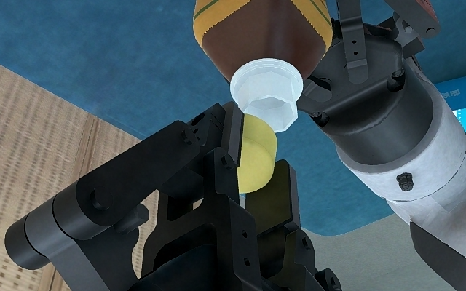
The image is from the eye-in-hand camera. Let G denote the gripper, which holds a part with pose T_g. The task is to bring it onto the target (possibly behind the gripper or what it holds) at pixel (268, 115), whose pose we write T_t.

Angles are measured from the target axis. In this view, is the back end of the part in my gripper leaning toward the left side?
Yes

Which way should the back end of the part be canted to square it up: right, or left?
It should be canted right.

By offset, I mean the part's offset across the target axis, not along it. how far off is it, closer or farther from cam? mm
farther, 9 mm

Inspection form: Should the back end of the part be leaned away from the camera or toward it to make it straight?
The back end should be leaned 12° away from the camera.

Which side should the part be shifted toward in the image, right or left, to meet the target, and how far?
Right, 12 mm

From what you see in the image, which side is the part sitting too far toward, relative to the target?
The left

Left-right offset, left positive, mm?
12 mm
